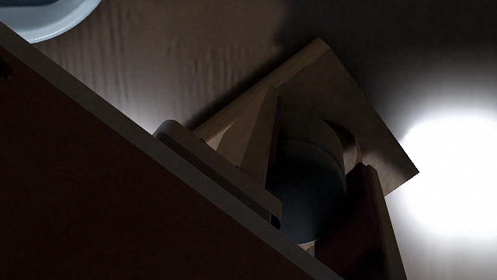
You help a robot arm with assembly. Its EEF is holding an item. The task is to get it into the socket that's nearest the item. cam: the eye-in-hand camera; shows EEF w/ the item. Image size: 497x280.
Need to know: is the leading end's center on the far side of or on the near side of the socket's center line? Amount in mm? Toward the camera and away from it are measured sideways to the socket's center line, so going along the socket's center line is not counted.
near side, 10.9 mm
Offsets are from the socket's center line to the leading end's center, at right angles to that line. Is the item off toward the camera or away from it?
toward
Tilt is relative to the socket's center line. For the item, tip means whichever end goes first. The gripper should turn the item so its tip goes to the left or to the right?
So the tip goes to the left.
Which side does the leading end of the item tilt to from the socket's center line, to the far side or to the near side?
near side
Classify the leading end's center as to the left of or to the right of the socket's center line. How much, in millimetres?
left, 6.8 mm
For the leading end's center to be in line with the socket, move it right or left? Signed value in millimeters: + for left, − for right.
-6.8
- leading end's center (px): (292, 157)
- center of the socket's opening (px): (316, 163)
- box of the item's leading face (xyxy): [243, 111, 342, 200]
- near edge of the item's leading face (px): (277, 113)
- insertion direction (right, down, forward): [0.00, -0.27, 0.96]
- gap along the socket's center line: 19.3 mm
